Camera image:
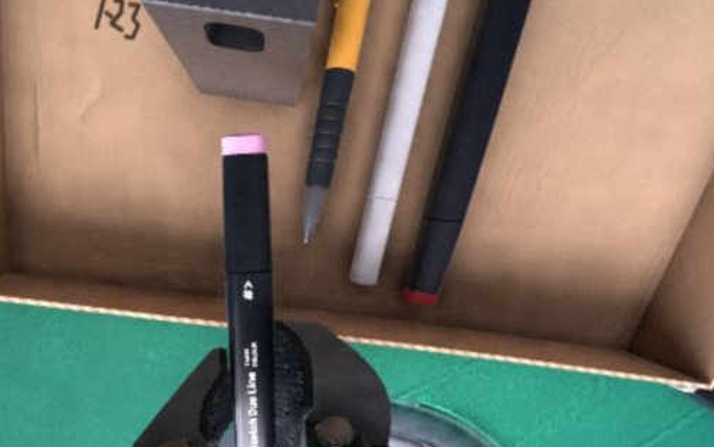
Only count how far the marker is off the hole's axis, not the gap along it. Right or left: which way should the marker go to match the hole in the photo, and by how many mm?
Left, 6.0 mm

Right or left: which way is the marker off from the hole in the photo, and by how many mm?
Right, 6.0 mm

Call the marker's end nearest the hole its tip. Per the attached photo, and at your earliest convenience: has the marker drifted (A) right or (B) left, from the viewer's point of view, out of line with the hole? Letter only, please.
A

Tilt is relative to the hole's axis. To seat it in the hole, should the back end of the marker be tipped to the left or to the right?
left

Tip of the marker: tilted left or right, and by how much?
Left by 11°

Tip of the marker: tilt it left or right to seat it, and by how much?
Right by 11°
